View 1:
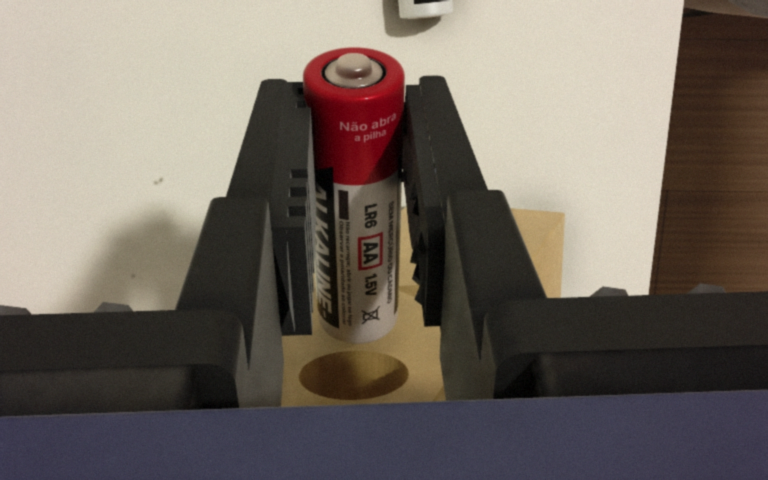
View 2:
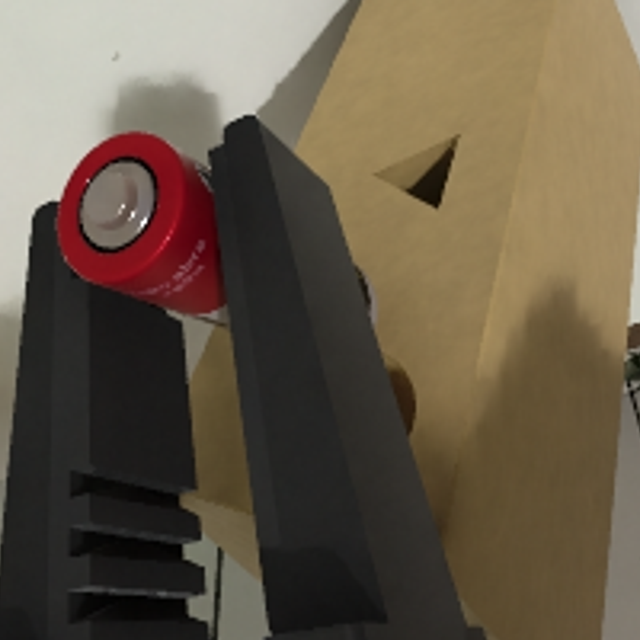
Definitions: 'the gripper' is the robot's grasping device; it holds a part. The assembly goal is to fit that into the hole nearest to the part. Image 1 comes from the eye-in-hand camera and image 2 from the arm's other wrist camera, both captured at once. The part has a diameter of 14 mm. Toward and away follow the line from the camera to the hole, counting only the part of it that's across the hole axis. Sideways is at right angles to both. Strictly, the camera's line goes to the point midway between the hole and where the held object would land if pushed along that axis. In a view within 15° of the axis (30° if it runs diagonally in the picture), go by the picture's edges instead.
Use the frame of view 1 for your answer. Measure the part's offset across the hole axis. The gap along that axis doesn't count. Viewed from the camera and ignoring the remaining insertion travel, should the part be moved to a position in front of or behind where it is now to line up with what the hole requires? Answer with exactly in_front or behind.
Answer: in_front

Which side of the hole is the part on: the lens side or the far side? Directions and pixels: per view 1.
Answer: the far side

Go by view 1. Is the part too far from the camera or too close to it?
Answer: Too far from the camera, by 11.6 mm.

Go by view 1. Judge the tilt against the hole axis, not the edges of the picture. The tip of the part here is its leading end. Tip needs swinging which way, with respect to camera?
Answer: Toward the camera.

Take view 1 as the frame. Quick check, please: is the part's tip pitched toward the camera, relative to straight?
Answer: No

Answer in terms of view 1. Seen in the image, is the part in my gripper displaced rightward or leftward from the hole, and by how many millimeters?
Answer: Rightward, 0.9 mm
